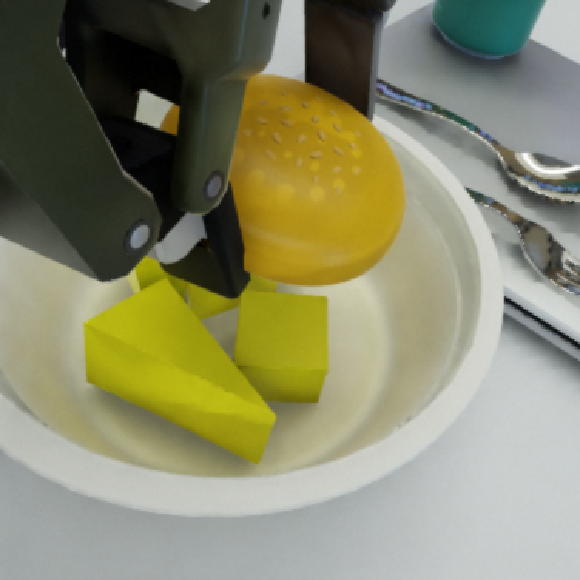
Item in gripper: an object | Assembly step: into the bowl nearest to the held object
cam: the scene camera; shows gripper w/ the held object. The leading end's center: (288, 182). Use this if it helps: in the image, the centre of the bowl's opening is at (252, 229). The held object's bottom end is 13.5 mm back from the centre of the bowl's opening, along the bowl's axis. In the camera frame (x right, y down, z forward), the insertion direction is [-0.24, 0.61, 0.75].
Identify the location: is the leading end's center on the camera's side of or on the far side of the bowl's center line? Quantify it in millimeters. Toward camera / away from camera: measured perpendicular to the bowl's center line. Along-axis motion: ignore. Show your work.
Leading end at (288, 182), bowl at (252, 229)
Gap along the axis ≈ 13.5 mm
Pushed straight in, it lands at (283, 216)
Its miss has a component of 16.2 px away from the camera
Scale that way ≈ 2.47 px/mm
Offset = 16.2 / 2.47 = 6.6 mm
Final answer: 6.6 mm to the far side
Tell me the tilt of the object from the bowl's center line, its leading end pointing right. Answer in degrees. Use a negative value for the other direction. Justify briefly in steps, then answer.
Leading end at (288, 182)
10 mm back along its center line: (298, 157)
If it were straight, that would be at (291, 155)
The difference has a component of 7.3 px right
At about 3.82 px/mm, that's 7.3 / 3.82 = 1.9 mm
Its back end leans asin(1.9 / 10) = 11° that way, so its leading end points left
Final answer: -11
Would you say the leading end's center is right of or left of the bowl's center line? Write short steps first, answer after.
Leading end at (288, 182), bowl at (252, 229)
Gap along the axis ≈ 13.5 mm
Pushed straight in, it lands at (283, 216)
Its miss has a component of 30.2 px right
Scale that way ≈ 3.5 px/mm
Offset = 30.2 / 3.5 = 8.6 mm
Final answer: right
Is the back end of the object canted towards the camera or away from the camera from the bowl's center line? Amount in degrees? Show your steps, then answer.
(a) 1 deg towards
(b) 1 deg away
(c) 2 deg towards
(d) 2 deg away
Leading end at (288, 182)
10 mm back along its center line: (298, 157)
If it were straight, that would be at (291, 155)
The difference has a component of 1.0 px towards the camera
At about 2.43 px/mm, that's 1.0 / 2.43 = 0.4 mm
Its back end leans asin(0.4 / 10) = 2° that way, so its leading end points away from the camera
Final answer: c
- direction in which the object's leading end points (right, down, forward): [-0.43, 0.55, 0.72]
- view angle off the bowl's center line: 43 deg
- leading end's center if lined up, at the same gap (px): (254, 195)
